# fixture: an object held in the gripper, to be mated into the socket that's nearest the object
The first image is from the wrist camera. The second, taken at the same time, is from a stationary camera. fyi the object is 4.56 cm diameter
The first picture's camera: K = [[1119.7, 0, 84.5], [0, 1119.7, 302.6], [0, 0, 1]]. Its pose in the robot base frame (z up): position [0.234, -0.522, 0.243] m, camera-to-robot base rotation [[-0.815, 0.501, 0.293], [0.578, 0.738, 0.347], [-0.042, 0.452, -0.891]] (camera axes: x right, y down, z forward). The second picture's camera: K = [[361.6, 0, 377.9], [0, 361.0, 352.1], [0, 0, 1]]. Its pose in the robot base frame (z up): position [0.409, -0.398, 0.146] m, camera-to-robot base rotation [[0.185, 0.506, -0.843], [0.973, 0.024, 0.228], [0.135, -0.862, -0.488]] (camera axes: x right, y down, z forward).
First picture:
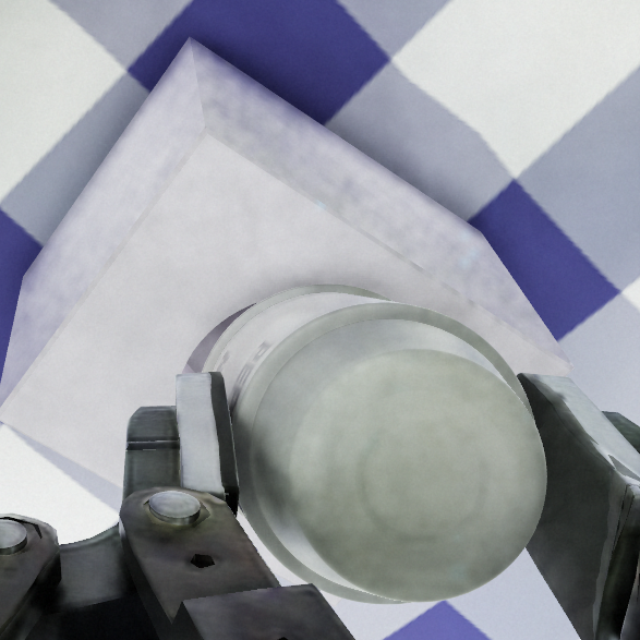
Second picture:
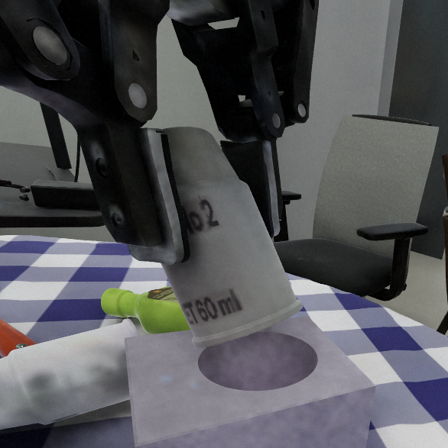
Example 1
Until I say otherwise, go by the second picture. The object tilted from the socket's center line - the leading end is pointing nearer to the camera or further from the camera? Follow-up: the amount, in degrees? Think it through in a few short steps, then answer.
If it were straight, the object would be seen about 64° from end-on
It's seen about 82° from end-on
Its tail end leans 82 - 64 = 18° further from the camera, so its leading end points nearer to the camera
Final answer: 18° nearer

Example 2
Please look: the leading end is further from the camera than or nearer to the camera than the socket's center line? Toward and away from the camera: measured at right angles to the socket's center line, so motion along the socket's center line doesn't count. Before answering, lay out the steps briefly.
The second picture: leading end at [250, 324], socket at [260, 357]
The first picture: leading end at [325, 414], socket at [302, 406]
Let g be the gap along the axis, d the offset away from the second picture's camera, and s the offset to the right in the second picture
s ≈ -3.5 mm
In the second picture it looks 13.6 mm out along the axis: 0.86 g + 0.52 d + 0.01 s = 13.6
In the first picture it looks 3.5 mm across the axis (right is positive): 0.9 d + 0.43 s = 3.5
Solving: g = 12.5 mm, d = 5.6 mm
Final answer: further

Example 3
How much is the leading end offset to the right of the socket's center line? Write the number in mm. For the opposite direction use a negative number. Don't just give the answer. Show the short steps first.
Leading end at [250, 324], socket at [260, 357]
Gap along the axis ≈ 12.6 mm
Pushed straight in, it lands at [251, 351]
Its miss has a component of 8.7 px to the left
Scale that way ≈ 2.47 px/mm
Offset = 8.7 / 2.47 = 3.5 mm
Final answer: -3.5

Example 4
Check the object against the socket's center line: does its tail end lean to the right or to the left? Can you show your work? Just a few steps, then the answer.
Leading end at [250, 324]
50 mm back along its center line: [196, 200]
If it were straight, that would be at [245, 195]
The difference has a component of 53.2 px to the left
At about 3.04 px/mm, that's 53.2 / 3.04 = 17.5 mm
Its tail end leans asin(17.5 / 50) = 20° that way, so its leading end points to the right
Final answer: left
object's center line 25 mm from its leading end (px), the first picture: [350, 431]
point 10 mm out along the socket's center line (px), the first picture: [309, 436]
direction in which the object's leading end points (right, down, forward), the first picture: [0.06, 0.00, 1.00]
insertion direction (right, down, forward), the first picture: [0.04, -0.45, 0.89]
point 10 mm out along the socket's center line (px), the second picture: [260, 336]
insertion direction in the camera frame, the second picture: [-0.14, 0.86, 0.49]
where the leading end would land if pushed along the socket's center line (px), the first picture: [315, 377]
